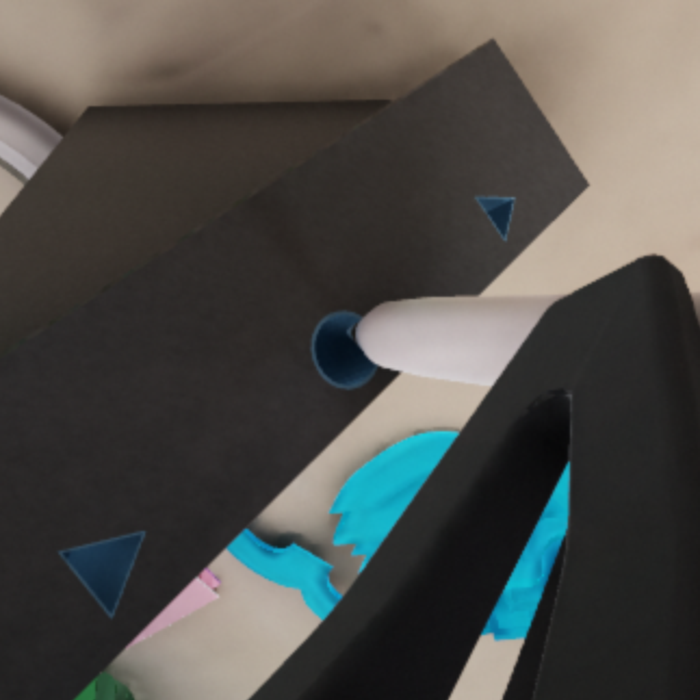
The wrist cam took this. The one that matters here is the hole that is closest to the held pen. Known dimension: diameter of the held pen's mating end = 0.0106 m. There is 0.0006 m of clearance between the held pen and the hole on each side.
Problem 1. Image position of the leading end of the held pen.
[350, 331]
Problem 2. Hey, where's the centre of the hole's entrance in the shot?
[346, 349]
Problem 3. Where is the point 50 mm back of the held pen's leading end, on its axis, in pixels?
[506, 340]
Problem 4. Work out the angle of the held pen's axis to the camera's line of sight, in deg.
21°
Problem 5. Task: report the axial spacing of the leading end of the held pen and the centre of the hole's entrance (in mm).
1.8 mm
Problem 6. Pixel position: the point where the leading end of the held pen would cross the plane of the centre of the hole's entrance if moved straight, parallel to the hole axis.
[344, 334]
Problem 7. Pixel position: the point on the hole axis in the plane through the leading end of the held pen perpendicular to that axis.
[352, 347]
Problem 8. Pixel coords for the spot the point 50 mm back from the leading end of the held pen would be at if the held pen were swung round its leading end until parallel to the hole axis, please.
[562, 241]
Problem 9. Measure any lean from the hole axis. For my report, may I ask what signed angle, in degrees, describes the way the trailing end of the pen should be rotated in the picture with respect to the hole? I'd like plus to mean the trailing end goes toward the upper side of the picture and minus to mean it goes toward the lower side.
+9°
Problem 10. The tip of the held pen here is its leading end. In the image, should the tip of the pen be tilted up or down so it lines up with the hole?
down
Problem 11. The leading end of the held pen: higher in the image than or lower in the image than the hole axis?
higher
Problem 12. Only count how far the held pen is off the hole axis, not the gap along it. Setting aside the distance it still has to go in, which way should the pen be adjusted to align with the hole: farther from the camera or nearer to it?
Nearer
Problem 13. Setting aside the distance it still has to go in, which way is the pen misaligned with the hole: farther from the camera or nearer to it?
Farther
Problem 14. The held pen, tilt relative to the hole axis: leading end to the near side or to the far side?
far side
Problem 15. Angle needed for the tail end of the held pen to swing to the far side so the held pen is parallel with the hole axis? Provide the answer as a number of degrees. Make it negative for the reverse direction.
15
